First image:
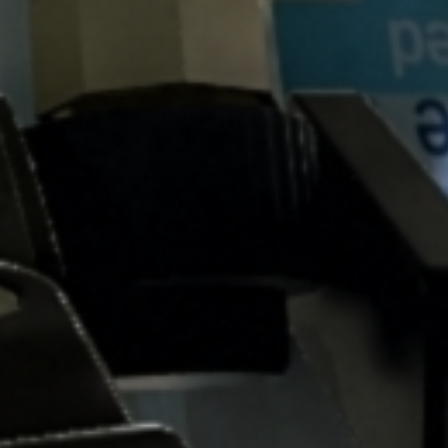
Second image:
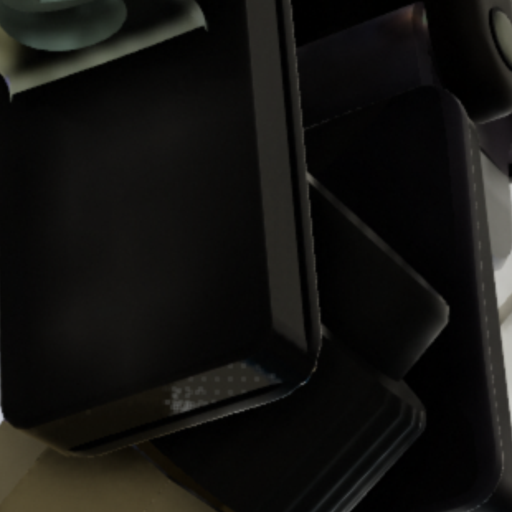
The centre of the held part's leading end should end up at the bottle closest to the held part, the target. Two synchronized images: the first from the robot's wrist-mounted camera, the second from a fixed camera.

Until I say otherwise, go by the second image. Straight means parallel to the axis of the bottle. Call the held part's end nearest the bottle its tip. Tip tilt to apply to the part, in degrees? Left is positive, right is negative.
-3°
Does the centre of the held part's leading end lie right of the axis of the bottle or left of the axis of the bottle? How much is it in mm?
Left, 0.5 mm
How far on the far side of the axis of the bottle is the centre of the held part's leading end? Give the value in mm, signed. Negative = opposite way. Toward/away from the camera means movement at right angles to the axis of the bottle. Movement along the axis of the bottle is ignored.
-0.5
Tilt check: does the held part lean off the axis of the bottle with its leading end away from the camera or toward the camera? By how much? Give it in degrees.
Away, 1°
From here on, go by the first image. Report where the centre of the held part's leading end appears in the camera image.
(154, 136)
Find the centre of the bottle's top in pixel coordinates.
(160, 116)
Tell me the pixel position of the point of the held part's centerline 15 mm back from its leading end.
(170, 312)
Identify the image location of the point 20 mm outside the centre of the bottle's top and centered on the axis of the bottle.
(182, 351)
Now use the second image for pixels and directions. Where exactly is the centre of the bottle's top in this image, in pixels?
(171, 450)
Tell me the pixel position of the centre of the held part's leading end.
(179, 429)
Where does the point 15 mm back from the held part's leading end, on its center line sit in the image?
(313, 282)
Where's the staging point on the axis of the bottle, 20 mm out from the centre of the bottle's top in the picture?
(338, 246)
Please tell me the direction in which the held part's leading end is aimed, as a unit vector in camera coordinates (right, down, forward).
[-0.68, 0.73, 0.04]
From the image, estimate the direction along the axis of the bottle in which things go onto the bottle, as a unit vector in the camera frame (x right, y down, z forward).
[-0.64, 0.77, 0.03]
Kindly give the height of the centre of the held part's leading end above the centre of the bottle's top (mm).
1.8 mm
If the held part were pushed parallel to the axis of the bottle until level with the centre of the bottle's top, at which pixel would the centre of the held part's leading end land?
(165, 446)
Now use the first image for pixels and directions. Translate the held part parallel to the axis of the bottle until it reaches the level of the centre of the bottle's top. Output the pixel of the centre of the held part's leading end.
(152, 116)
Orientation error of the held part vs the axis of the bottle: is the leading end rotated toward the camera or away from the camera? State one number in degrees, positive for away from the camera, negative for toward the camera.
-3
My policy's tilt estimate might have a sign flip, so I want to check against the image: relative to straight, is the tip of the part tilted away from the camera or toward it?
The tip is tilted toward the camera.
